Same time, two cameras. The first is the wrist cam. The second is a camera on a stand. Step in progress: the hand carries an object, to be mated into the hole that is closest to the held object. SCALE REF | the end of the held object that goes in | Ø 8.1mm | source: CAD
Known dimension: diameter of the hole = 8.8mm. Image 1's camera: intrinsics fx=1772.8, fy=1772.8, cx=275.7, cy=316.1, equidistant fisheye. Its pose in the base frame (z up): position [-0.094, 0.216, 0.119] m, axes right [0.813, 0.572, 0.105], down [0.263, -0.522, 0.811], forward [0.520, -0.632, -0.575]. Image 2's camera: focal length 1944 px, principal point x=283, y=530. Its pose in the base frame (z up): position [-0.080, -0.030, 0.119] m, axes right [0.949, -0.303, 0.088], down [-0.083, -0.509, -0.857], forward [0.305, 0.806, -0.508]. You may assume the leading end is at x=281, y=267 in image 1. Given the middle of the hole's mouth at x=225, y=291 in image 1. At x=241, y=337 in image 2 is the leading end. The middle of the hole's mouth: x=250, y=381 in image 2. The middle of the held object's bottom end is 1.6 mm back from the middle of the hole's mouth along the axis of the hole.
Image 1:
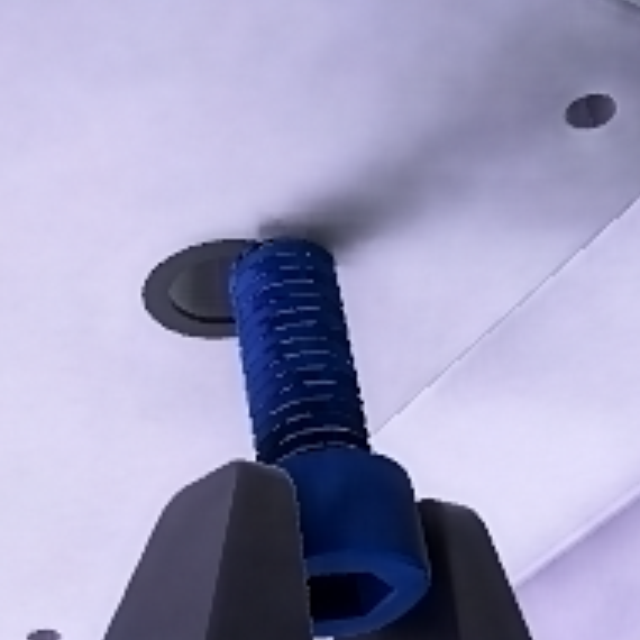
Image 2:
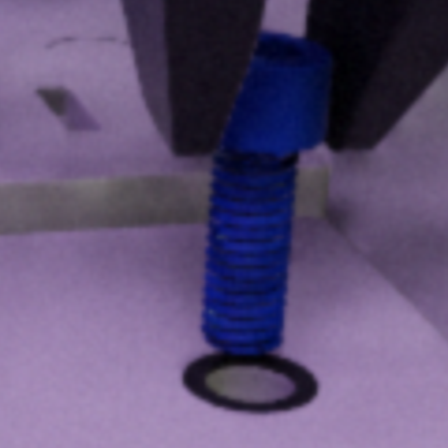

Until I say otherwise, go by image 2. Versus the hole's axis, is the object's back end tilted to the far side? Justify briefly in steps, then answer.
If it were straight, the object would be seen about 65° from end-on
It's seen about 67° from end-on
Its back end leans 67 - 65 = 2° to the far side, so its leading end points to the near side
=> Yes
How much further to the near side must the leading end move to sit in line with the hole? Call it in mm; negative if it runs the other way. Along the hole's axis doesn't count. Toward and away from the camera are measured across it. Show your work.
Image 2: leading end at x=241, y=337, hole at x=250, y=381
Image 1: leading end at x=281, y=267, hole at x=225, y=291
Let g be the gap along the axis, d the offset away from image 2's camera, and s the offset to the right in image 2
s ≈ -1.2 mm
In image 2 it looks 4.1 mm out along the axis: 0.9 g + 0.44 d = 4.1
In image 1 it looks 4.4 mm across the axis (right is positive): 0.83 d + 0.55 s = 4.4
Solving: g = 1.6 mm, d = 6.1 mm
=> +6.1
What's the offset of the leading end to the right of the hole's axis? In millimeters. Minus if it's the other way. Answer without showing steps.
-1.2
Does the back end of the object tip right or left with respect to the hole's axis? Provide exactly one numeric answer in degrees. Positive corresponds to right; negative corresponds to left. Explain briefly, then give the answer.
Leading end at x=241, y=337
20 mm back along its center line: x=256, y=137
If it were straight, that would be at x=258, y=140
The difference has a component of 1.7 px left
At about 10.85 px/mm, that's 1.7 / 10.85 = 0.2 mm
Its back end leans asin(0.2 / 20) = 1° that way, so its leading end points right
=> -1
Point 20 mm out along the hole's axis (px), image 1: x=250, y=515
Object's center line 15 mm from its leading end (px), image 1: x=310, y=432
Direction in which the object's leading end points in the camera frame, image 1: [-0.13, -0.79, 0.60]
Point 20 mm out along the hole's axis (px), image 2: x=268, y=181
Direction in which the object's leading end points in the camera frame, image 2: [-0.08, 0.88, 0.47]
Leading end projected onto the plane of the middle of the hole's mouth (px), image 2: x=240, y=352
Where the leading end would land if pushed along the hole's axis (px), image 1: x=278, y=251
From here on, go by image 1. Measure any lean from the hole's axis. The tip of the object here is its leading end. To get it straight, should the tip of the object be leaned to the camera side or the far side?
Lean it 2° to the camera side.
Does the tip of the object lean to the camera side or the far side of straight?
It leans to the far side, by 2°.
